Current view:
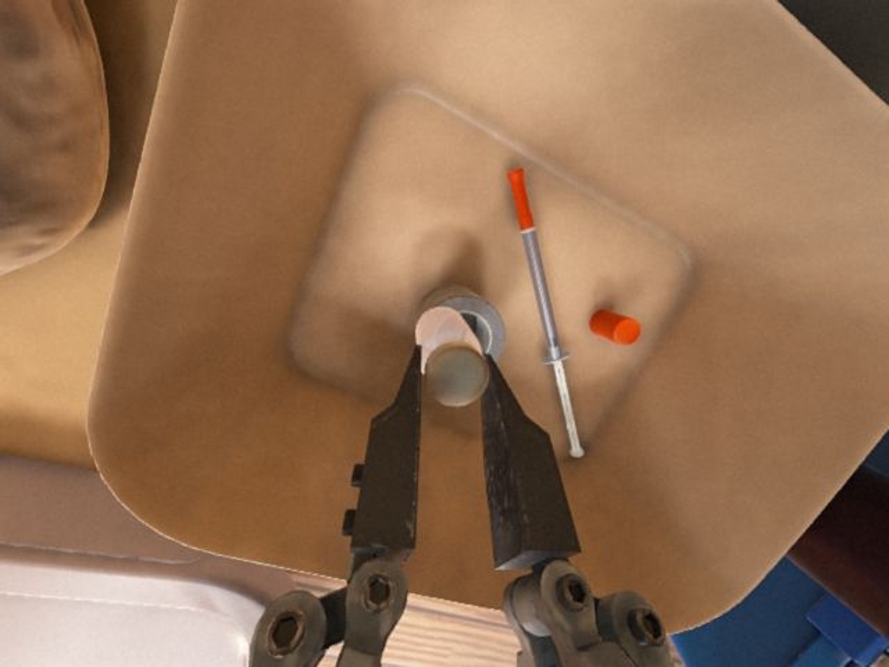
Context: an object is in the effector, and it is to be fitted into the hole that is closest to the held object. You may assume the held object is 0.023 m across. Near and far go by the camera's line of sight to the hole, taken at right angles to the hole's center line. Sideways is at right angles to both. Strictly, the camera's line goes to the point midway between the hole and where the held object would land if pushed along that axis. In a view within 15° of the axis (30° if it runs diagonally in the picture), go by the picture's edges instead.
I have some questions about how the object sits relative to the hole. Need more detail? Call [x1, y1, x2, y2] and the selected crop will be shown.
[320, 240, 510, 430]
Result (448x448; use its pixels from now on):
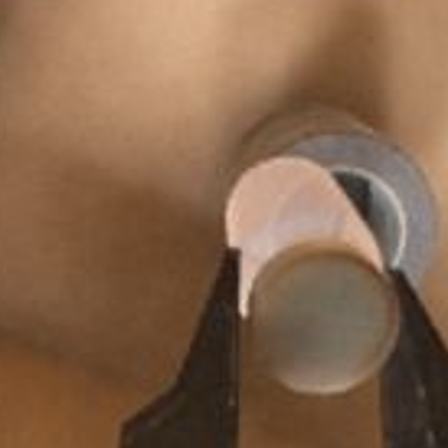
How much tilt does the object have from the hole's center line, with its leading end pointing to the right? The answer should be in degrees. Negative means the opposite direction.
+1
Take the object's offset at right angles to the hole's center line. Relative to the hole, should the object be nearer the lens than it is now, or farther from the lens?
Farther
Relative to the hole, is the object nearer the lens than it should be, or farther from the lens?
Nearer
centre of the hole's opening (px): (337, 235)
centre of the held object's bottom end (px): (286, 213)
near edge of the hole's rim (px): (308, 179)
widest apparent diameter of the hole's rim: 131 px
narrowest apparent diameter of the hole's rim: 122 px
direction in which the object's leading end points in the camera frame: [-0.11, -0.29, 0.95]
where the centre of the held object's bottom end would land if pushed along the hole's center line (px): (285, 211)
